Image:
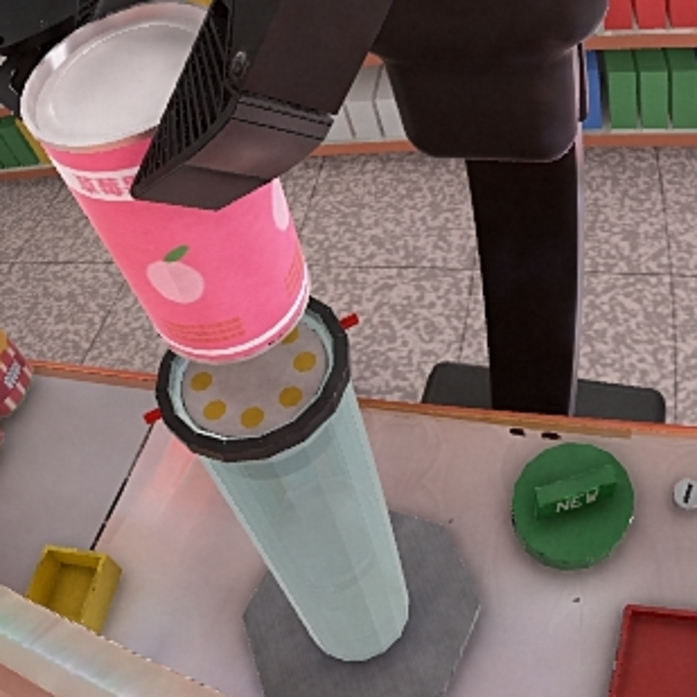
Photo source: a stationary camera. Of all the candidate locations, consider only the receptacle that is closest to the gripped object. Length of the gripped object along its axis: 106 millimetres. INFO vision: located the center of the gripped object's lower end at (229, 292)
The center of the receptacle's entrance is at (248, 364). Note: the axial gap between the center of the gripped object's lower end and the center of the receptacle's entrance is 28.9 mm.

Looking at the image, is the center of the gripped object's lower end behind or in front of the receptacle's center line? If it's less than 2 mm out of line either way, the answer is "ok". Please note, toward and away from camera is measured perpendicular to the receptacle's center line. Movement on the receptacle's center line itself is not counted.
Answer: Behind
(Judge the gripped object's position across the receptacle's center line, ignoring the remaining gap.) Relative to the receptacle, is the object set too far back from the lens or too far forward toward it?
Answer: Too far back from the lens, 10.2 mm.
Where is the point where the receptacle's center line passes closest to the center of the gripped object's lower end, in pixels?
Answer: (225, 316)
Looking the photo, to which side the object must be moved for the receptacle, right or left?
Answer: Left
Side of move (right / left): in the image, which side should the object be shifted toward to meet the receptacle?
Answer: Left
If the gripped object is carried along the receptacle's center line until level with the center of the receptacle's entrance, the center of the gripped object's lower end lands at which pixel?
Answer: (252, 340)
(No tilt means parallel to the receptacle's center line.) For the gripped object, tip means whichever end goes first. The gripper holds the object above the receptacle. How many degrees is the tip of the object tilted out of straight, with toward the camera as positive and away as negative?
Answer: -8°
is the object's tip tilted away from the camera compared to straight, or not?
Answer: yes
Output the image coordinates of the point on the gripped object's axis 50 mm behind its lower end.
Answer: (187, 201)
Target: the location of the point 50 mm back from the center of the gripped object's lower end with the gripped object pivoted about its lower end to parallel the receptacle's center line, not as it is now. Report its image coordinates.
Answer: (178, 190)
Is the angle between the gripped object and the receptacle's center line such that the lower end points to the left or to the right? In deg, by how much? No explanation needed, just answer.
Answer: Left, 1°
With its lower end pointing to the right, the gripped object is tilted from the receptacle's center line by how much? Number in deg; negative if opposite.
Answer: -1
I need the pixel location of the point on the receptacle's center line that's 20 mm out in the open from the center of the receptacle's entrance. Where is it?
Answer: (233, 331)
